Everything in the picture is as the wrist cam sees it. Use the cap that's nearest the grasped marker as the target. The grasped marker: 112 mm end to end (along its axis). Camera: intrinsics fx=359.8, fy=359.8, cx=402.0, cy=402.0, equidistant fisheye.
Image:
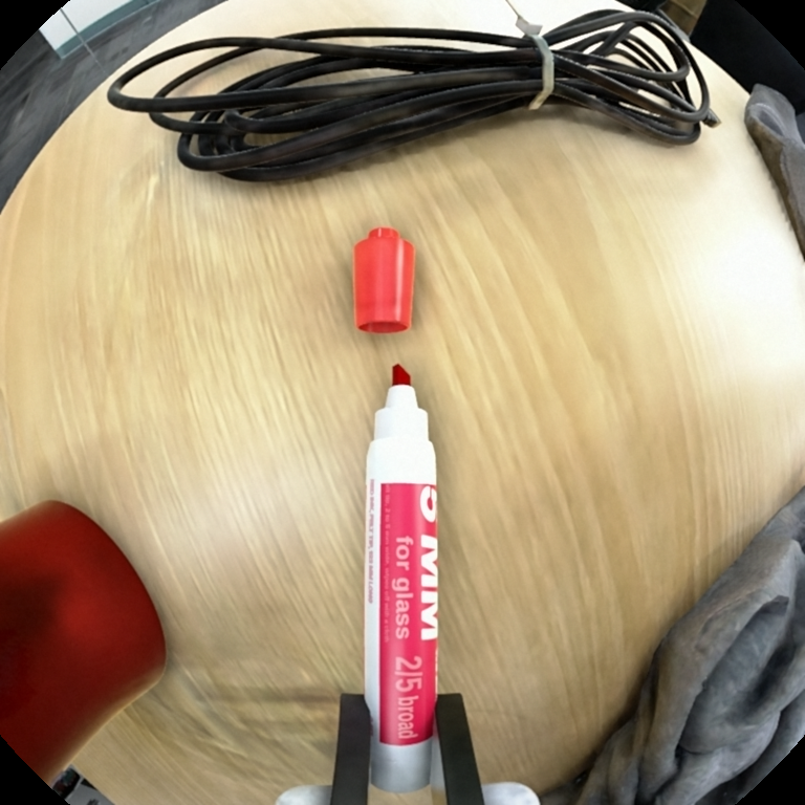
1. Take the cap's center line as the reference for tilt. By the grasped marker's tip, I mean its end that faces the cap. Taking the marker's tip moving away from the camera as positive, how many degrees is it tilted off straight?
16°

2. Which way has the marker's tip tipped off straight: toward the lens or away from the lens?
Away from the lens, by 16°.

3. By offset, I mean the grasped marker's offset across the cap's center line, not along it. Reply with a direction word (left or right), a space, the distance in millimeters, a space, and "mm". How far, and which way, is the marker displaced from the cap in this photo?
right 4 mm

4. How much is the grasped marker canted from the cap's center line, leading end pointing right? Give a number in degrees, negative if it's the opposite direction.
1

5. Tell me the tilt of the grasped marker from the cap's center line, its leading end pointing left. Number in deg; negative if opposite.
-1
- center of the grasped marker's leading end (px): (399, 365)
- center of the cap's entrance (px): (382, 327)
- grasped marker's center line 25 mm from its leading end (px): (398, 461)
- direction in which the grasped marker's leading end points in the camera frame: [0.00, -0.95, 0.32]
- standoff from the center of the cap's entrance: 11 mm
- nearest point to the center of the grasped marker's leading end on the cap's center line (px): (382, 367)
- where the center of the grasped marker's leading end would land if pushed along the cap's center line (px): (399, 324)
